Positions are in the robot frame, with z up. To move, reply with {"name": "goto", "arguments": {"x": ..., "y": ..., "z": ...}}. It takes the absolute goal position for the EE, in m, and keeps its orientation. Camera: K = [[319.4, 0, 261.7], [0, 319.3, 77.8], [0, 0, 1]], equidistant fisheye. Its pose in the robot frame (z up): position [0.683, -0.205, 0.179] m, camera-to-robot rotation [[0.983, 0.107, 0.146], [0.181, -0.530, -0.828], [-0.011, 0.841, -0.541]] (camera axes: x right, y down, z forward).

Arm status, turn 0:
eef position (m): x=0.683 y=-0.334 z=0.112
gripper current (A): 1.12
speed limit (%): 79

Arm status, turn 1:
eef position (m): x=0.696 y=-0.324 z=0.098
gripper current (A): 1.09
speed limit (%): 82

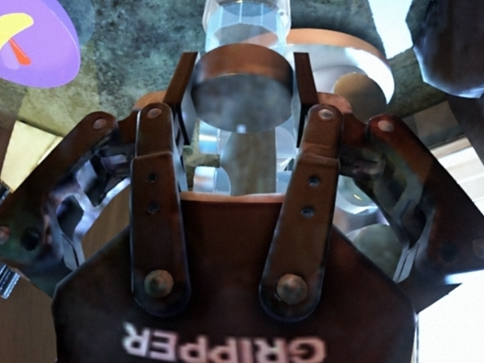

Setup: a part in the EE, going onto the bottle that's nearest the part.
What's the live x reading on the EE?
0.696 m

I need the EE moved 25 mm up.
{"name": "goto", "arguments": {"x": 0.696, "y": -0.324, "z": 0.123}}

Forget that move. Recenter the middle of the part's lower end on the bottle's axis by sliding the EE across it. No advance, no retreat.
{"name": "goto", "arguments": {"x": 0.696, "y": -0.324, "z": 0.098}}
